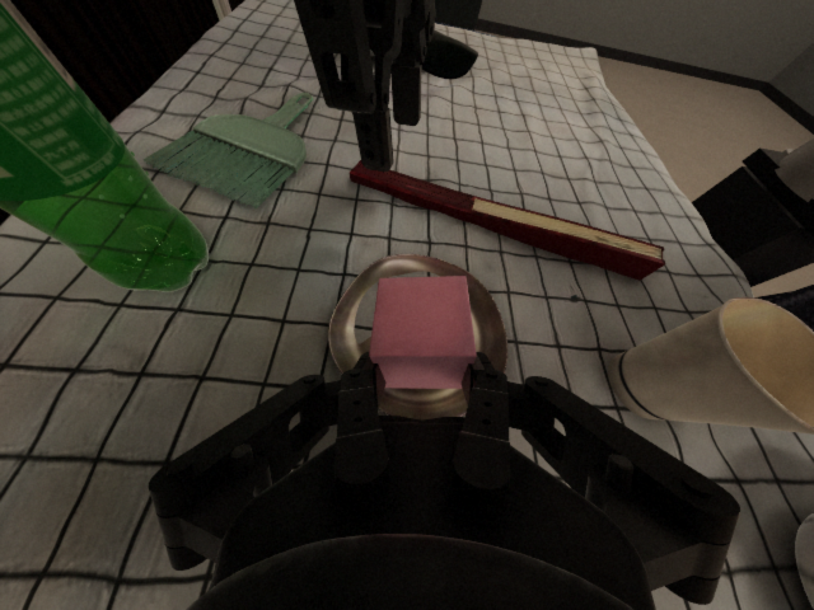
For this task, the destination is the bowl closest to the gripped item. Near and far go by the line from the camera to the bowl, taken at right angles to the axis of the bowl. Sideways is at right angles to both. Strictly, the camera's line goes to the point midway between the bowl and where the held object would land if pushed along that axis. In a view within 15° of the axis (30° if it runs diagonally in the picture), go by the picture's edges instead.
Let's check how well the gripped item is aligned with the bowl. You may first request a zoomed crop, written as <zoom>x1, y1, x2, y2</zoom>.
<zoom>200, 180, 610, 590</zoom>
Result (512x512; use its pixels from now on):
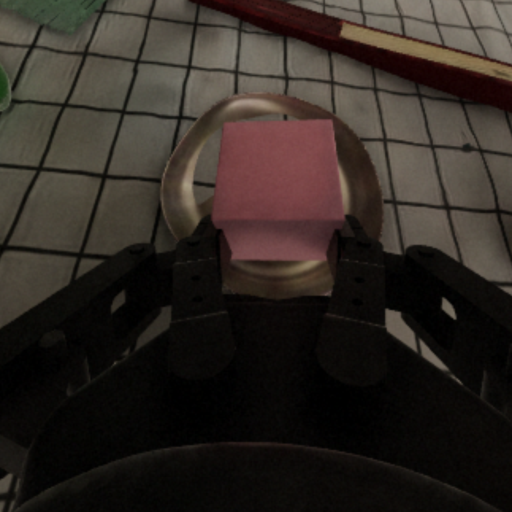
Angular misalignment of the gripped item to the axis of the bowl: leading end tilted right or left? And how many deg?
14° right
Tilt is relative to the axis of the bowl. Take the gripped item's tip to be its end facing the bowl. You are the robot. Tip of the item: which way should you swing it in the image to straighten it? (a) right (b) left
b
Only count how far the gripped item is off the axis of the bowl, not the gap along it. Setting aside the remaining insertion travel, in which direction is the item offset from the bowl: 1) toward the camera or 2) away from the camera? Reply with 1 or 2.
1
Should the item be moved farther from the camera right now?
Yes
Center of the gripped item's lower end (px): (278, 214)
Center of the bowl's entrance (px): (274, 180)
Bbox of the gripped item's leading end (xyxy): [228, 174, 329, 261]
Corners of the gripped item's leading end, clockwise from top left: (235, 175), (321, 174), (329, 261), (228, 260)
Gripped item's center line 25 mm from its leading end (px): (277, 192)
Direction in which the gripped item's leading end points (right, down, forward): [0.06, 0.58, 0.81]
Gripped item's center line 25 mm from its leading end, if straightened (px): (288, 199)
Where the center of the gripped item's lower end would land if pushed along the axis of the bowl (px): (273, 221)
